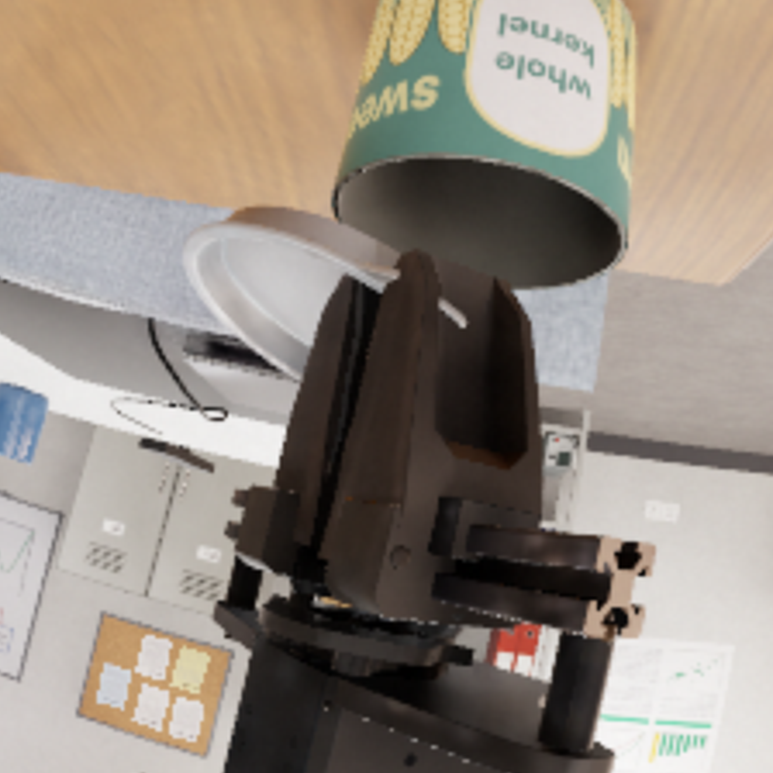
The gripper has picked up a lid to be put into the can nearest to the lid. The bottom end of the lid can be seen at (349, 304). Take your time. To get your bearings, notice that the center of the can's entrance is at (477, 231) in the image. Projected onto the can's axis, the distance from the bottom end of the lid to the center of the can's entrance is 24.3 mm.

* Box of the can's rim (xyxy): [339, 157, 621, 285]
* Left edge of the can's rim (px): (336, 204)
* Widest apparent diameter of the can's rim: 286 px
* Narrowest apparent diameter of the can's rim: 121 px
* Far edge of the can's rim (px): (460, 280)
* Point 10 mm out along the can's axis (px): (471, 274)
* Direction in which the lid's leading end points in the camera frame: [0.47, -0.76, 0.46]
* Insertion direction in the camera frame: [0.22, -0.89, 0.39]
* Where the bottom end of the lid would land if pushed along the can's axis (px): (373, 195)
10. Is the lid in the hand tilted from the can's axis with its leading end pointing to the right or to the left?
Right
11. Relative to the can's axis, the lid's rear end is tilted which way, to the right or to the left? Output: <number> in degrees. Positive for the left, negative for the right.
15
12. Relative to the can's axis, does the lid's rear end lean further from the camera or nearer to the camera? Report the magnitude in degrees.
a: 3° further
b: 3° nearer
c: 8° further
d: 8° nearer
d
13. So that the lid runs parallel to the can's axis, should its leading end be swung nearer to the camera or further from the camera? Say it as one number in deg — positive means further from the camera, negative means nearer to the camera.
-8
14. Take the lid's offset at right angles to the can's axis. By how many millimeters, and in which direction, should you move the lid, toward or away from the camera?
7.8 mm away from the camera
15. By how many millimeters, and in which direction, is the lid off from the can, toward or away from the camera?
7.8 mm toward the camera
